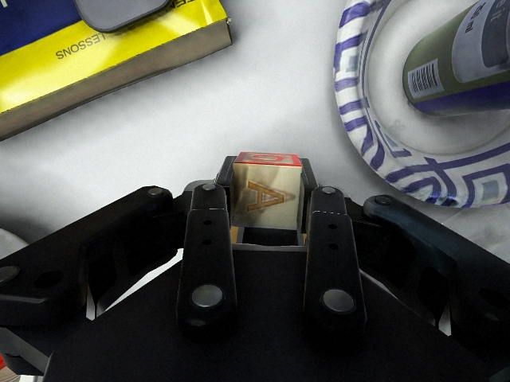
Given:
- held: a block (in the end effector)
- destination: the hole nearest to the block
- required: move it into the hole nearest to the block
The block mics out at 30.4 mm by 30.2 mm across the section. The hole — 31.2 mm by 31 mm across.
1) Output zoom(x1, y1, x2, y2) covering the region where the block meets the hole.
zoom(160, 120, 350, 310)
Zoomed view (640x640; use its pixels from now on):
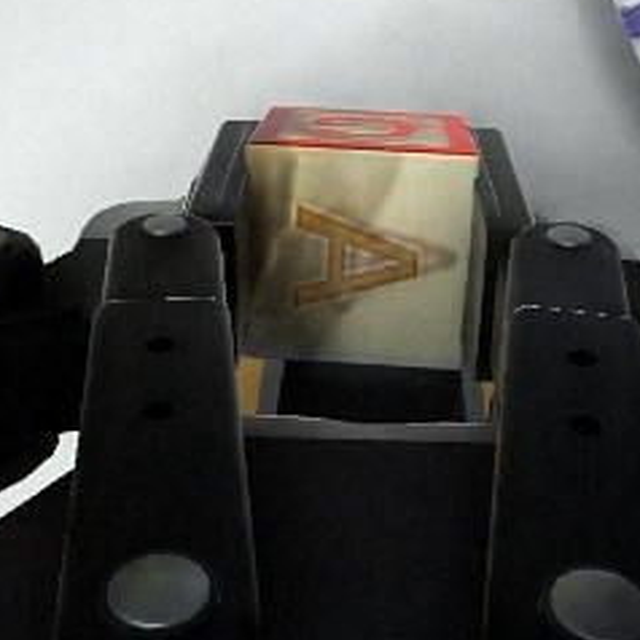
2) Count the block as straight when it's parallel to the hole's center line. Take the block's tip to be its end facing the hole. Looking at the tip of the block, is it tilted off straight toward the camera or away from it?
Toward
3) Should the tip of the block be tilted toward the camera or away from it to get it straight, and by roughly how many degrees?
Away from the camera, 15°
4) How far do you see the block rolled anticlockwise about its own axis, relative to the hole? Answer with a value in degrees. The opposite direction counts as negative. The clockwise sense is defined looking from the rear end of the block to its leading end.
-1
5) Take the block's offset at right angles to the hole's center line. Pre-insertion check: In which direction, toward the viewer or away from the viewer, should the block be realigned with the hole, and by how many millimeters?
Away from the viewer, 2.3 mm
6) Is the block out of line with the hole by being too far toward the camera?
Yes
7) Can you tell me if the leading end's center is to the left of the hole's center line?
yes
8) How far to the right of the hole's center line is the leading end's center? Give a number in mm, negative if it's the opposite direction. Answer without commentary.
-4.0
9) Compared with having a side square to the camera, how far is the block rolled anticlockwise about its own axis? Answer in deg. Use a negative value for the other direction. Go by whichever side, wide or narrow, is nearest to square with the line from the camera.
-1
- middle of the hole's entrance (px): [371, 420]
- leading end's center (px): [353, 325]
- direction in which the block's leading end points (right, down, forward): [-0.04, 0.96, 0.29]
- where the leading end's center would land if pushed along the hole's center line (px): [345, 427]
